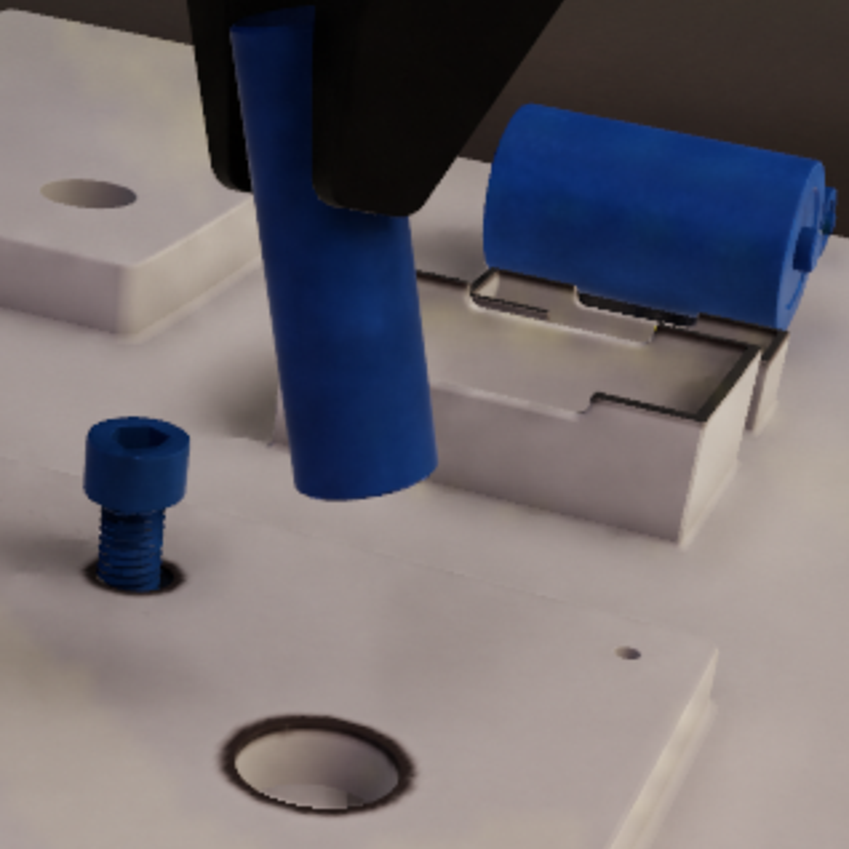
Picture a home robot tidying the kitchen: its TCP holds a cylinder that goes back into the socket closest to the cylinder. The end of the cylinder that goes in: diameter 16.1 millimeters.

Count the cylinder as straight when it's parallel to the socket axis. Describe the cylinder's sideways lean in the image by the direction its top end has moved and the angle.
Left, 13°
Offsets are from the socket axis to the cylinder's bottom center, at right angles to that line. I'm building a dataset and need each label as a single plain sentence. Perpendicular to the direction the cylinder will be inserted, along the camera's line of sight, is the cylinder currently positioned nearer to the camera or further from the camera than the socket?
It is positioned further from the camera.
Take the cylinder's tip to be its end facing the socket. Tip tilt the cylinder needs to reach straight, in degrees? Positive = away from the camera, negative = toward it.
+5°
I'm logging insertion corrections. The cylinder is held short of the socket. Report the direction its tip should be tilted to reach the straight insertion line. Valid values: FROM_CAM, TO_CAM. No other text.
FROM_CAM
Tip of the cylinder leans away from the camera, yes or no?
No
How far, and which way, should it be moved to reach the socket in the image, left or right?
2 mm left
